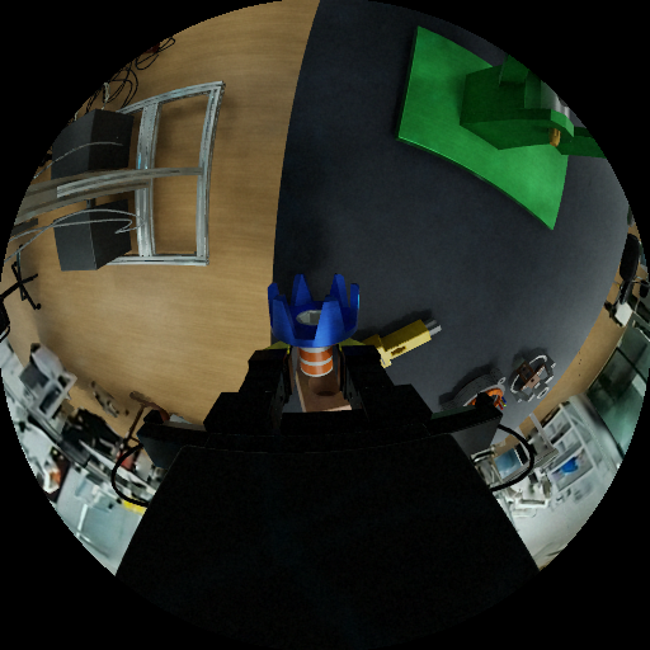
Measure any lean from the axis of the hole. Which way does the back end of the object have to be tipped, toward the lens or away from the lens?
Toward the lens
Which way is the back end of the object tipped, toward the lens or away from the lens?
Away from the lens
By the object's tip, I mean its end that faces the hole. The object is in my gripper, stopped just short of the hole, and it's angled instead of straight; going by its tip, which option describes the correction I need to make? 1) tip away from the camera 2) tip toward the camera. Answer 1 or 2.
1
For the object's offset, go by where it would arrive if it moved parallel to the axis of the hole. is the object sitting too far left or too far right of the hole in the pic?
too far left
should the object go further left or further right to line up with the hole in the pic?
further right
